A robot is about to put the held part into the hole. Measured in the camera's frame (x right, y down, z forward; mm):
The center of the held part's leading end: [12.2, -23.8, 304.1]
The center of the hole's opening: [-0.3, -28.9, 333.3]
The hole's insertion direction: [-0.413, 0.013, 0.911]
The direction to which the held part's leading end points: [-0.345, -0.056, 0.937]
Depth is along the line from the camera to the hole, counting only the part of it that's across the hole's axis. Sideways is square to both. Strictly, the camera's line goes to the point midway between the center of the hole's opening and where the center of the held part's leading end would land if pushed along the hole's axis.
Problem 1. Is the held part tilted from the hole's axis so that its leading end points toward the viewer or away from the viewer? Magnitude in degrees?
away, 5°

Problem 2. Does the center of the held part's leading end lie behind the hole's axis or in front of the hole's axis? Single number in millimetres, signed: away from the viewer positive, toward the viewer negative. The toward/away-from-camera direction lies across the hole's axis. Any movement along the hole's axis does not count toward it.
-1.8

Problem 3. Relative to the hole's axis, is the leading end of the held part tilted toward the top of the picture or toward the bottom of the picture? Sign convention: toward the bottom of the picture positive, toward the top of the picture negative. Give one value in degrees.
-3

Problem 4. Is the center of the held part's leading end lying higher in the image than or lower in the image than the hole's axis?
lower
